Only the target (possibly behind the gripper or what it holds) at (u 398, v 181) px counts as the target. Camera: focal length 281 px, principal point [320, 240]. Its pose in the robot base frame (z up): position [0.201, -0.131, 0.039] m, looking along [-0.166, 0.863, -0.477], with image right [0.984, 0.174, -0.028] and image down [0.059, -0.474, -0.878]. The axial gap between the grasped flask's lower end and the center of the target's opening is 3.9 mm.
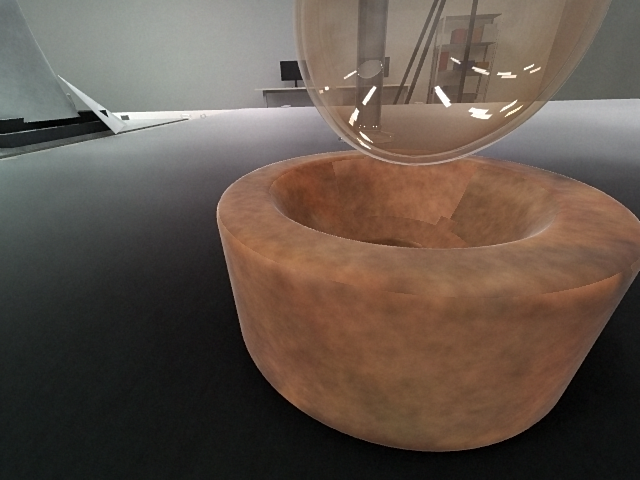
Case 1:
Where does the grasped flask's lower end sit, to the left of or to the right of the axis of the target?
right

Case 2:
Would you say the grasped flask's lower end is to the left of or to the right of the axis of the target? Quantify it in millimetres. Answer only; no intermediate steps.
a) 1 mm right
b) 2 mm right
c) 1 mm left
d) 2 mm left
b

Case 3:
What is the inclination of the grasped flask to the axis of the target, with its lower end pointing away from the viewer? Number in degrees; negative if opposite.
-1

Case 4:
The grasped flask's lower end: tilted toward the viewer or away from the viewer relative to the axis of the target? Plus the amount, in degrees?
1° toward

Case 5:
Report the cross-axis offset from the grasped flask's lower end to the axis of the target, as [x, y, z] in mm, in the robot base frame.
[-2.0, -1.6, 0.0]

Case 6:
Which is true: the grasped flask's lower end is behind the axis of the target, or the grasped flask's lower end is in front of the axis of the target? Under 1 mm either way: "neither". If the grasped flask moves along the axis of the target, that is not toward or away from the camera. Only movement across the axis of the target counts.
behind

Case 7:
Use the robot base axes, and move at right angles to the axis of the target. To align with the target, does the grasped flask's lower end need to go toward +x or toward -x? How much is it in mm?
2 mm -x

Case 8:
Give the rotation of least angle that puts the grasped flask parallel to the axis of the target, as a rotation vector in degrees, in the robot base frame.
[1, -1, 0]

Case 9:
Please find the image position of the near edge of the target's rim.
[388, 243]

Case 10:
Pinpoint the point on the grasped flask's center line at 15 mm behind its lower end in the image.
[420, 84]

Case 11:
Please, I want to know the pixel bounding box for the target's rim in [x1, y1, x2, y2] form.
[269, 154, 559, 244]

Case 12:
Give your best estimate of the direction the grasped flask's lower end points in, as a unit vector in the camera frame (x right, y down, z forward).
[0.01, 0.89, 0.46]

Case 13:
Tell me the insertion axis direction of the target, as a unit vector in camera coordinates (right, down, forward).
[0.03, 0.88, 0.48]

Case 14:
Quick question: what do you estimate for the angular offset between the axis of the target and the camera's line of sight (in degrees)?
73

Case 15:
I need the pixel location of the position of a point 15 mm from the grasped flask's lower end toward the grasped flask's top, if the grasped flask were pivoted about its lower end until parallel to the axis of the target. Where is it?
[419, 84]

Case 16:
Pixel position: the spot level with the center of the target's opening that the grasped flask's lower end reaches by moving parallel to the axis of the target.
[407, 180]

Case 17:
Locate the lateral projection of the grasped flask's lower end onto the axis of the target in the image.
[400, 164]
